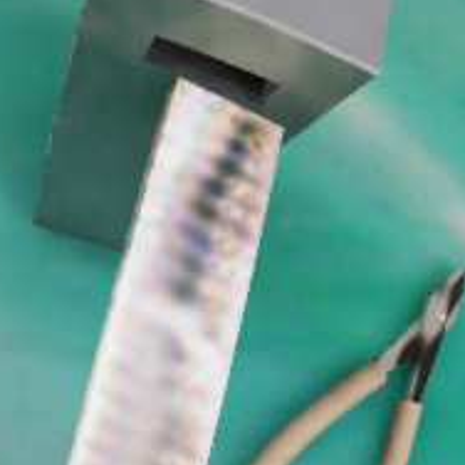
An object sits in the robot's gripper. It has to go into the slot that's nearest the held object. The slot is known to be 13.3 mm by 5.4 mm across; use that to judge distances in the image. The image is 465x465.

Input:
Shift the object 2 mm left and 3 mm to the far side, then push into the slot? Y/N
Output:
No. That move goes the wrong way. Swing the object's tail end 4° to the near side, pivoting on its leading end. Shift the object 2 mm left and 3 mm to the near side. Then guide it straight in.
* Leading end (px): (226,103)
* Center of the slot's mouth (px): (210,71)
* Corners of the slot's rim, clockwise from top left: (155,35), (280,85), (260,105), (143,60)
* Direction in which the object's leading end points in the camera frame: [0.25, -0.97, 0.05]
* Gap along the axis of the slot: 1 mm
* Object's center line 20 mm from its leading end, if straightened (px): (177,282)
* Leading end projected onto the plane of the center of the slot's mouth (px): (229,92)
